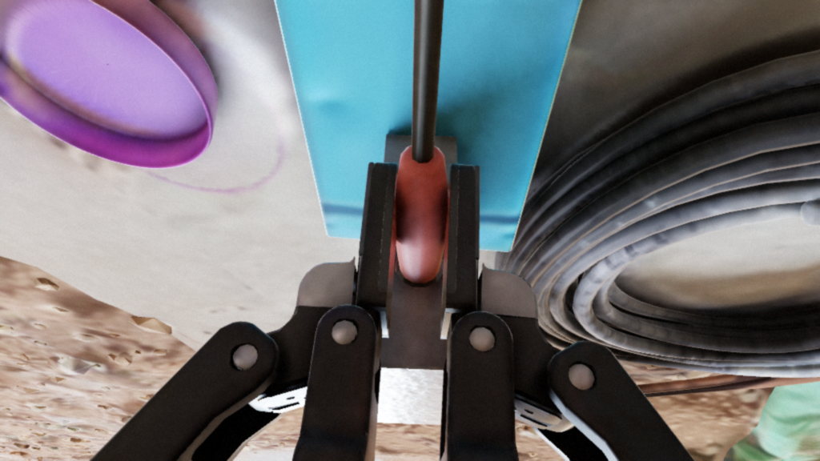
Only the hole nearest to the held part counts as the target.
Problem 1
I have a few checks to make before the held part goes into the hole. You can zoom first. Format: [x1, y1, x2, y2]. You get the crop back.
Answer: [330, 110, 540, 320]
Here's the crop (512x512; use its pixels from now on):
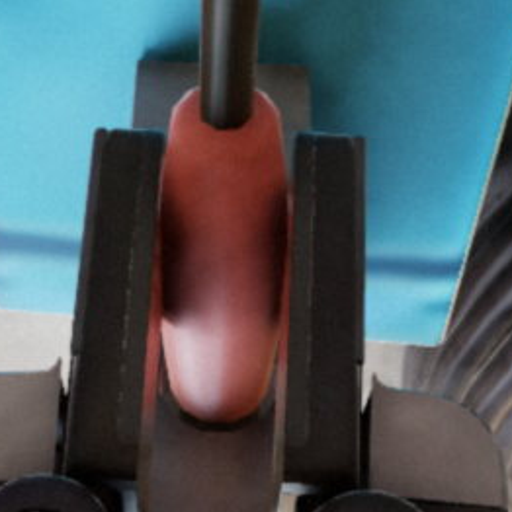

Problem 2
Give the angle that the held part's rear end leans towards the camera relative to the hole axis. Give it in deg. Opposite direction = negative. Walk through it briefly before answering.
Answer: Leading end at (218, 387)
50 mm back along its center line: (228, 114)
If it were straight, that would be at (226, 115)
The difference has a component of 0.9 px further from the camera
At about 8.34 px/mm, that's 0.9 / 8.34 = 0.1 mm
Its rear end leans asin(0.1 / 50) = 0° that way
Answer: 0

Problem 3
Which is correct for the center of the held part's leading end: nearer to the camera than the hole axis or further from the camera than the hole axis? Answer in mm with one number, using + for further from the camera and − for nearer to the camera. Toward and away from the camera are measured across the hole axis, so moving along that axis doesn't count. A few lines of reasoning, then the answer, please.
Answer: Leading end at (218, 387), hole at (219, 378)
Gap along the axis ≈ 2.0 mm
Pushed straight in, it lands at (218, 395)
Its miss has a component of 16.9 px nearer to the camera
Scale that way ≈ 7.0 px/mm
Offset = 16.9 / 7.0 = 2.4 mm
Answer: -2.4

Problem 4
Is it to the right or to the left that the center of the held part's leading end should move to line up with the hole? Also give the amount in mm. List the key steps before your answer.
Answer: Leading end at (218, 387), hole at (219, 378)
Gap along the axis ≈ 2.0 mm
Pushed straight in, it lands at (218, 395)
Its miss has a component of 0.1 px to the left
Scale that way ≈ 8.05 px/mm
Offset = 0.1 / 8.05 = 0.0 mm
Answer: 0.0 mm

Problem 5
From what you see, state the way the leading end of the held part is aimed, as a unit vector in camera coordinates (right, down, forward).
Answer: [0.00, 0.56, 0.83]

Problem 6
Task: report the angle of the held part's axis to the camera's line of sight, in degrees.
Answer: 30 degrees

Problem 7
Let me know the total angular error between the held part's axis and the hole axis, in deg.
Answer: 0 degrees
